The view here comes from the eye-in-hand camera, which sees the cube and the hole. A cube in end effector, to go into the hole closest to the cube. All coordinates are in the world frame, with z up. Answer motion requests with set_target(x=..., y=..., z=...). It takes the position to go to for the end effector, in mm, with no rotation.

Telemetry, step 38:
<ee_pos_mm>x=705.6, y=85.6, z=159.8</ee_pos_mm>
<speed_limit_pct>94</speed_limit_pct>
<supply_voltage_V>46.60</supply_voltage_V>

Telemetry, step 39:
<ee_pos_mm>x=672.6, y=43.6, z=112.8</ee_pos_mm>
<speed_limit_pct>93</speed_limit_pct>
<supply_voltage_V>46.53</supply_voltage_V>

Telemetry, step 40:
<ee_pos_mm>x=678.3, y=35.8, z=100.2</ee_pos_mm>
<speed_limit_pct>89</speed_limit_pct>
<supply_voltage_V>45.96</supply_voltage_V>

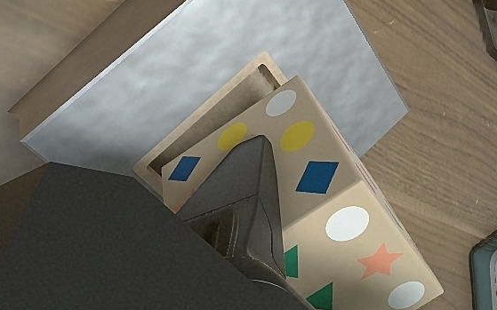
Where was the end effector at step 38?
x=705.6, y=85.6, z=159.8

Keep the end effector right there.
set_target(x=678.3, y=35.8, z=100.2)

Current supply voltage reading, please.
45.96 V
